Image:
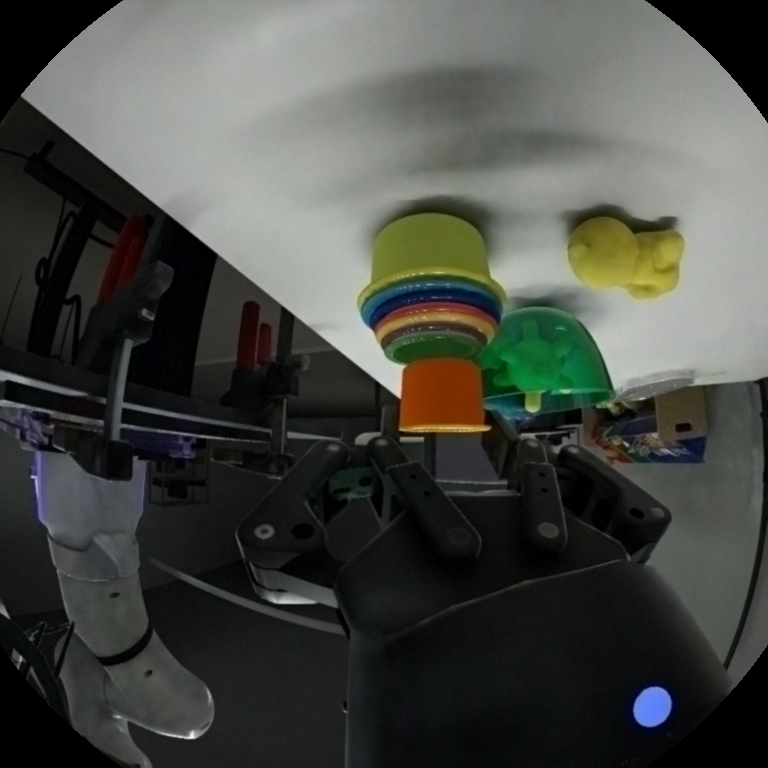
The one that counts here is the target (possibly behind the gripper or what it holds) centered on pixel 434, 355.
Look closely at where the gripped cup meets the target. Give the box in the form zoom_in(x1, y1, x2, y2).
zoom_in(360, 290, 540, 470)
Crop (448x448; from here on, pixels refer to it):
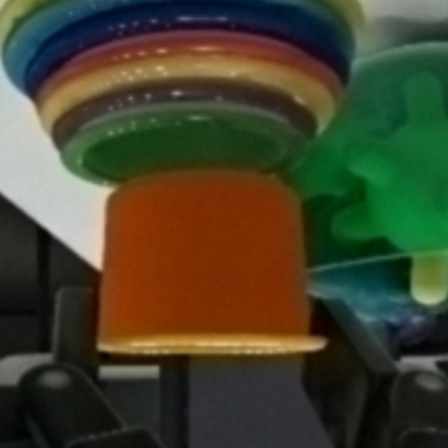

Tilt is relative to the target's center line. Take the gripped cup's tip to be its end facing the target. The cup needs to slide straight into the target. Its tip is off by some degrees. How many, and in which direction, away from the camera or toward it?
2 degrees, toward the camera.

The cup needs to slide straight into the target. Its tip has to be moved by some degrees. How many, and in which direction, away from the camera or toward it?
2 degrees, away from the camera.
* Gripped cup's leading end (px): [202, 191]
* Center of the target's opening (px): [184, 163]
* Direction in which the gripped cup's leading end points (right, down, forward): [0.02, -0.98, 0.18]
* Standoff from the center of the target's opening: 7.1 mm
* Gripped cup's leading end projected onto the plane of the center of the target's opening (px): [201, 159]
